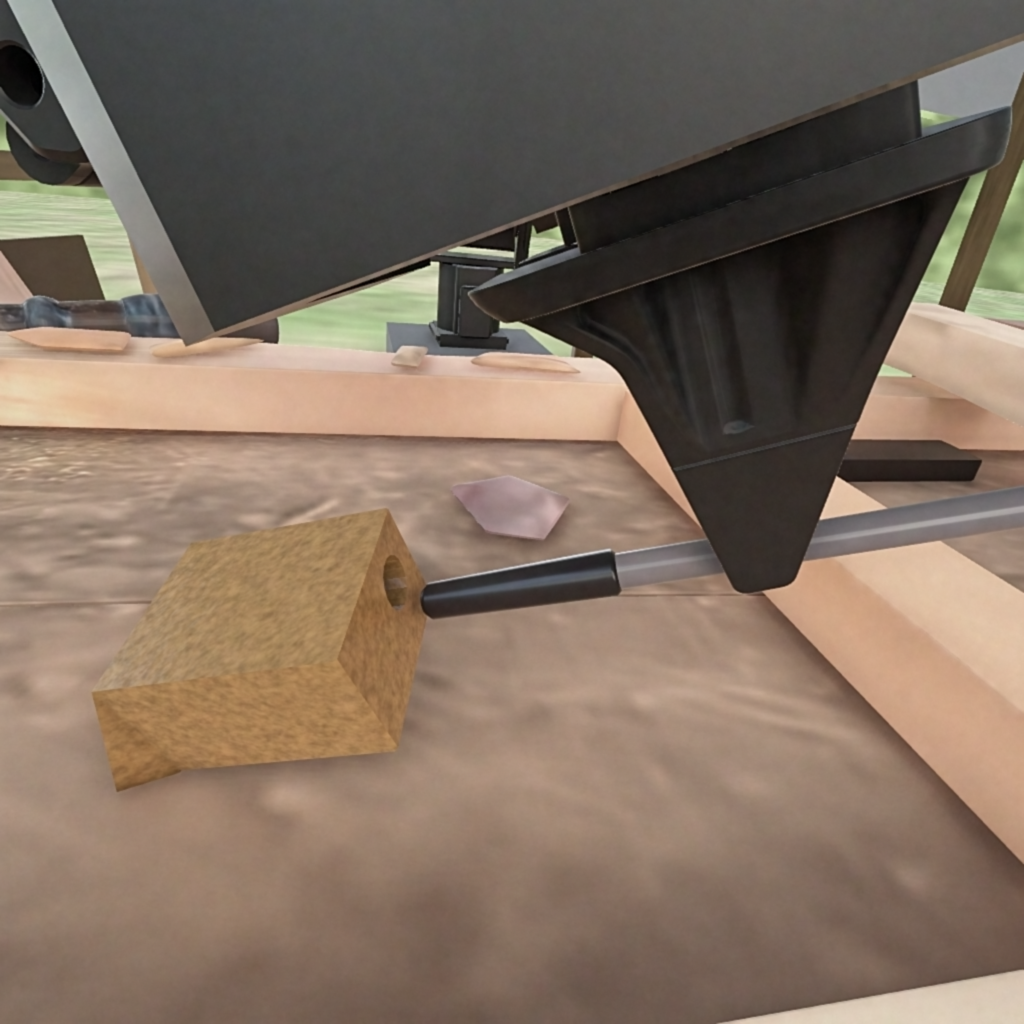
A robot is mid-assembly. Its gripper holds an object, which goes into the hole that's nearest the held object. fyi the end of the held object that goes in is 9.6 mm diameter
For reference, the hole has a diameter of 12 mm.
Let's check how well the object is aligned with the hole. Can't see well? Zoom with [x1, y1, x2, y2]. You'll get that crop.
[320, 530, 540, 750]
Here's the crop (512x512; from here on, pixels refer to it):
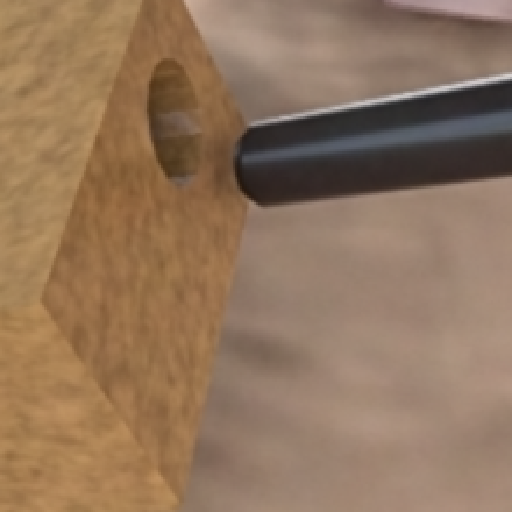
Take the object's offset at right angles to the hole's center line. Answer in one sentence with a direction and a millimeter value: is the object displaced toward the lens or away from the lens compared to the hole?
It is displaced 5 mm away from the lens.
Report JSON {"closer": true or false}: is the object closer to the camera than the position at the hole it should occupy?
{"closer": false}
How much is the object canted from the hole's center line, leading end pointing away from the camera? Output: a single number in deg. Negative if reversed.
1.5
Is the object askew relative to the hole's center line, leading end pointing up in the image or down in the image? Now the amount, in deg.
0.9° down
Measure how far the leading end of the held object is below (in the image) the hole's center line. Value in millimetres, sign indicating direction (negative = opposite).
5
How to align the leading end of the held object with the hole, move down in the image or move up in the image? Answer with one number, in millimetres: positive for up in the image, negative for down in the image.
5
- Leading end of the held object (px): (246, 168)
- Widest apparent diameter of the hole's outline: 129 px
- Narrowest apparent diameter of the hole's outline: 53 px
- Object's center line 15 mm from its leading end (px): (393, 144)
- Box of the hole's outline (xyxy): [146, 58, 202, 186]
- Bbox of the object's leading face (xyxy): [228, 125, 263, 211]
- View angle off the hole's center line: 66.3°
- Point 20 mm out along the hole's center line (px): (378, 91)
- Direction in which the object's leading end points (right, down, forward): [-0.95, 0.18, 0.24]
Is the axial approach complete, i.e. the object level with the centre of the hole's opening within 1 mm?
No
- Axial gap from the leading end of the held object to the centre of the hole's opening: 4 mm
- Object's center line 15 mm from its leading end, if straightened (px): (395, 146)
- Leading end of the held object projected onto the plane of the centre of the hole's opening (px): (203, 174)
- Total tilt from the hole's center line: 1.8°
